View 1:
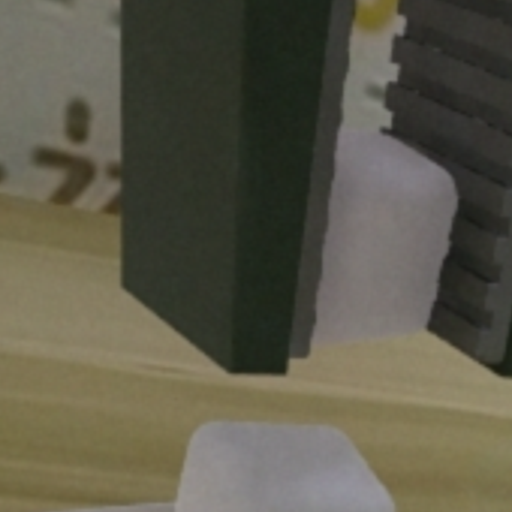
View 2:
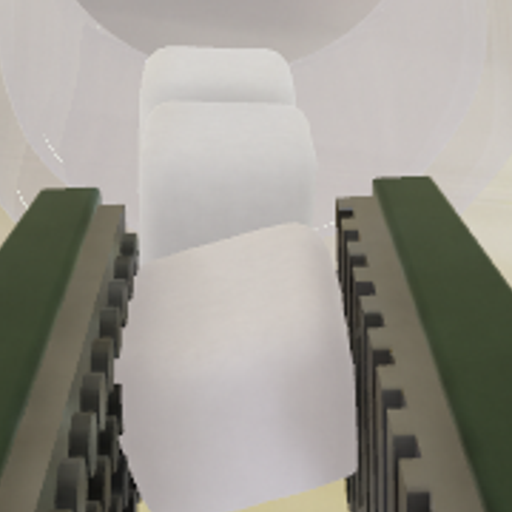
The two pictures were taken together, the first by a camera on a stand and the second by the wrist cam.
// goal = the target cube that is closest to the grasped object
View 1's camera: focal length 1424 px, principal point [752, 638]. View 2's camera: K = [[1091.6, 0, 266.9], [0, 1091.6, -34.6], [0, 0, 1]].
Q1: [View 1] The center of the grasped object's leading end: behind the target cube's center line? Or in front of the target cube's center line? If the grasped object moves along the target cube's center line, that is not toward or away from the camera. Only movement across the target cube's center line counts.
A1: behind

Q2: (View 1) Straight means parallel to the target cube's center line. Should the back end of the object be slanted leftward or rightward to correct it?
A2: It should be slanted rightward.

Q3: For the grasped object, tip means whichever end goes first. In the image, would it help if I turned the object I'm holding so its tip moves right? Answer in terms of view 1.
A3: No

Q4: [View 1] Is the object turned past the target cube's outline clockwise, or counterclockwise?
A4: counterclockwise

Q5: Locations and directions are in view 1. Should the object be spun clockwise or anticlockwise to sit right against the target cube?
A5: clockwise

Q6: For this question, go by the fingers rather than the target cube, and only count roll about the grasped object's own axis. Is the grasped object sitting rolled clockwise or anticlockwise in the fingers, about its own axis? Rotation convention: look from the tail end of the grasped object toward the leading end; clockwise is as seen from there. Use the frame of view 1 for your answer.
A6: anticlockwise

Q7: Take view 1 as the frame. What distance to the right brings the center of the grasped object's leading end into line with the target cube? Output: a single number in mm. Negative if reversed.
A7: 0.5

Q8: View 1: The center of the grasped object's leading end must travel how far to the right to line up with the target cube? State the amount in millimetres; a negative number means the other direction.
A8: 0.5

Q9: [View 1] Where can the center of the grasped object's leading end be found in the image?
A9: [327, 320]

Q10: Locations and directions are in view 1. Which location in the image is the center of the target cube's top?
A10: [299, 455]

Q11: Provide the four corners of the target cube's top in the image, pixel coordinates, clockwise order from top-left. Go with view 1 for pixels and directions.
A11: [195, 410], [343, 419], [402, 499], [248, 495]

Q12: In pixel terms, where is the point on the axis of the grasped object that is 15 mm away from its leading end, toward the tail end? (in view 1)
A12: [359, 162]

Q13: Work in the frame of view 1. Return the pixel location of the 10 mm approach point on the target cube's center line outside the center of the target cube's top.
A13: [322, 361]

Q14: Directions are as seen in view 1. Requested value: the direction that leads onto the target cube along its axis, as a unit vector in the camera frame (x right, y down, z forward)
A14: [-0.37, 0.80, 0.47]

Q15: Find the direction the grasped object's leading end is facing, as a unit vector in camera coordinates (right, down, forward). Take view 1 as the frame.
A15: [-0.33, 0.81, 0.48]

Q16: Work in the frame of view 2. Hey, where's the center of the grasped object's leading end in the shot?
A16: [238, 298]

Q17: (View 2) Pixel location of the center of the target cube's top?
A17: [227, 233]

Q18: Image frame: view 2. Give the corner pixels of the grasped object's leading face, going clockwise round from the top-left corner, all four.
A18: [119, 258], [313, 204], [355, 337], [168, 388]

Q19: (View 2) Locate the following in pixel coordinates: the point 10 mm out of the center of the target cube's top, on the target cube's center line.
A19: [229, 298]

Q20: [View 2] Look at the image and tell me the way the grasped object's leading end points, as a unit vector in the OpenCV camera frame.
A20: [-0.03, -0.27, 0.96]

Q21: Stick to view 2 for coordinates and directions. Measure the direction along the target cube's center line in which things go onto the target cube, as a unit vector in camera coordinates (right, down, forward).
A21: [-0.05, -0.30, 0.95]

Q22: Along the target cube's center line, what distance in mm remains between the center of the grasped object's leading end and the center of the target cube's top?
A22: 13.2 mm

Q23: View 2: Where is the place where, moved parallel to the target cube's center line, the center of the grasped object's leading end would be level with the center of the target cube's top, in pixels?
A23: [234, 212]

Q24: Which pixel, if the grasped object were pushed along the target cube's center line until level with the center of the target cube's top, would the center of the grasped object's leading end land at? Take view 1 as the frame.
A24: [296, 443]

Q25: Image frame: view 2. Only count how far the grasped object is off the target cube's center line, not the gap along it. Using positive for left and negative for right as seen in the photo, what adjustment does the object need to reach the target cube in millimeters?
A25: +0.7 mm

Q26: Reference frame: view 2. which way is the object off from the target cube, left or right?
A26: right
